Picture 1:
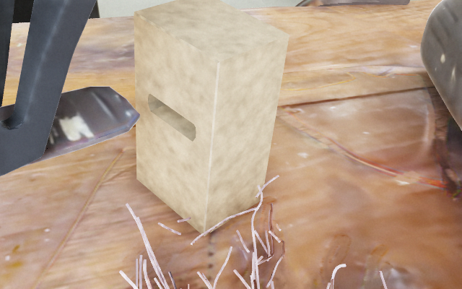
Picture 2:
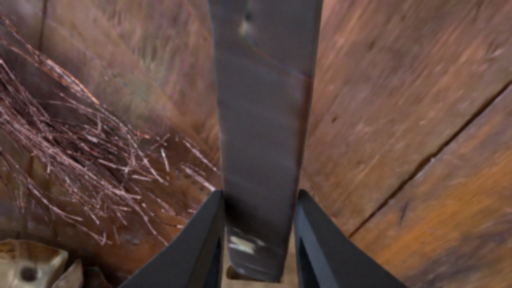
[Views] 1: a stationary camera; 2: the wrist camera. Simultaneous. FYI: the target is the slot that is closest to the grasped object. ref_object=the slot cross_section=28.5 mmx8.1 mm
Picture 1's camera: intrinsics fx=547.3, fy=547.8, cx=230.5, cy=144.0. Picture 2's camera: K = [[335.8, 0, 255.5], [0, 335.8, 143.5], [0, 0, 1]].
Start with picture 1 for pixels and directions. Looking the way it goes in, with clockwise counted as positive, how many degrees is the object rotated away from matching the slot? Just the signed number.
+13

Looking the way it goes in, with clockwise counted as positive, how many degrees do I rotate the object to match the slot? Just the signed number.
-13

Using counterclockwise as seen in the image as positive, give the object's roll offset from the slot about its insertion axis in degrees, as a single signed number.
-13

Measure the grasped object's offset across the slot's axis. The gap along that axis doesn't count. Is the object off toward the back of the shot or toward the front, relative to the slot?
Toward the front

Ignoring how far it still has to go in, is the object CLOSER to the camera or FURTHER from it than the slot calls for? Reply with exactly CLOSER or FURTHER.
CLOSER

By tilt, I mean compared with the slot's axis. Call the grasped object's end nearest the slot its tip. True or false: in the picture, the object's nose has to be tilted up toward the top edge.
True

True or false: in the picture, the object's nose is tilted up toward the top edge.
False

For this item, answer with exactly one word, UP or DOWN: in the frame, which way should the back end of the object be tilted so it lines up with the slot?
DOWN

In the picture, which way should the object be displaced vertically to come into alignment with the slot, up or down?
Down

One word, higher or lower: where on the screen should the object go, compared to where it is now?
lower

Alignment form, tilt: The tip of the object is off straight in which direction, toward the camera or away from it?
The tip is off straight by 4° away from the camera.
